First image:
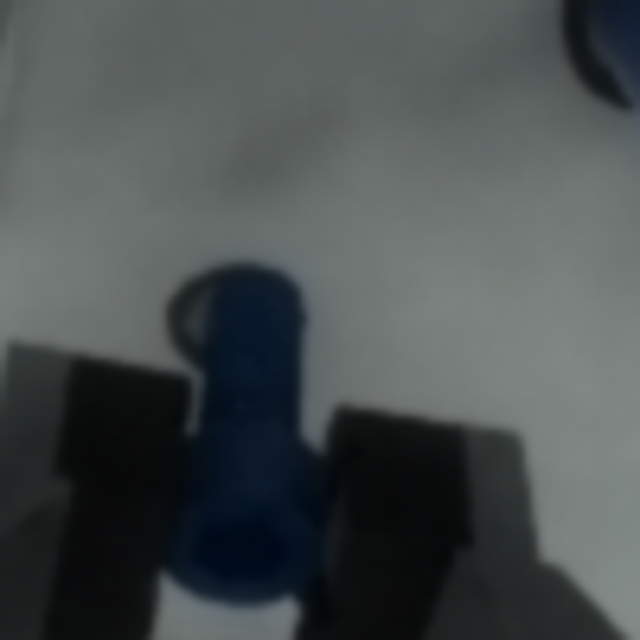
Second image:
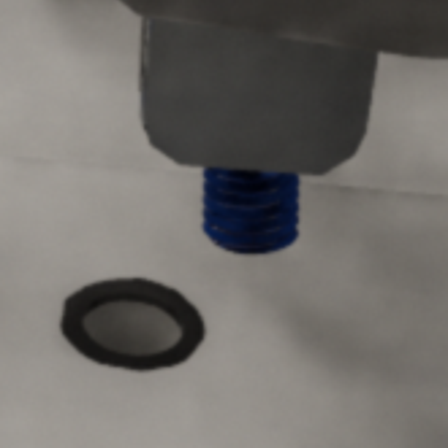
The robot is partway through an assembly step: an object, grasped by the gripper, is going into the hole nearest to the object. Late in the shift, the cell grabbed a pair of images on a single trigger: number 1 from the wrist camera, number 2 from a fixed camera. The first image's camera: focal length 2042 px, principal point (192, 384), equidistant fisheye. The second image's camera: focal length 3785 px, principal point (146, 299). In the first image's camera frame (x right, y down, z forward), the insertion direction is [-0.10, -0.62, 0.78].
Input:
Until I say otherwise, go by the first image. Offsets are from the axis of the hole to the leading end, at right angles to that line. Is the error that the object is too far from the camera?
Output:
No
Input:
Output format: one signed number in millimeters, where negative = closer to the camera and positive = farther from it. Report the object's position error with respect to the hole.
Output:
-8.9
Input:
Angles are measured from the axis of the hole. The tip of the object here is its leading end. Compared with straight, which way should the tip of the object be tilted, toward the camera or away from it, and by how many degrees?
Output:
Away from the camera, 4°
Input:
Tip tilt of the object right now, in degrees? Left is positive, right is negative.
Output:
-10°
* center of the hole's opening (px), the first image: (236, 320)
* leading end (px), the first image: (257, 304)
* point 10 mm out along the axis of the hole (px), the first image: (249, 388)
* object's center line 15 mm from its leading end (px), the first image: (249, 428)
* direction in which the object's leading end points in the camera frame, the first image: [0.06, -0.69, 0.72]
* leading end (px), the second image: (250, 232)
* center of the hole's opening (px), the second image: (132, 323)
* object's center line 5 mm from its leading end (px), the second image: (250, 181)
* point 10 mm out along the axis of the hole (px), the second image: (145, 232)
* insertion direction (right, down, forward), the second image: [-0.11, 0.79, 0.61]
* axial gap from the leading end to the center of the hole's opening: 10.1 mm
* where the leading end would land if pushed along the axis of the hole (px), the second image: (235, 323)
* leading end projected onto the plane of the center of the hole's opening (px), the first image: (243, 238)
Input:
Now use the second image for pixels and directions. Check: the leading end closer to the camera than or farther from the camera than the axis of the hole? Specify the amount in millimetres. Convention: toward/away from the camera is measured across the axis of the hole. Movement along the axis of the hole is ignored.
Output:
2.2 mm farther
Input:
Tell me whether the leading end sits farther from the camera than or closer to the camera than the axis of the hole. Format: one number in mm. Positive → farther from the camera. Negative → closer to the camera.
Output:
2.2
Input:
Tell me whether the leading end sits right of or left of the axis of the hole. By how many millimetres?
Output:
8.9 mm right
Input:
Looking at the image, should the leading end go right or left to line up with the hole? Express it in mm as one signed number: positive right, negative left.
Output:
-8.9
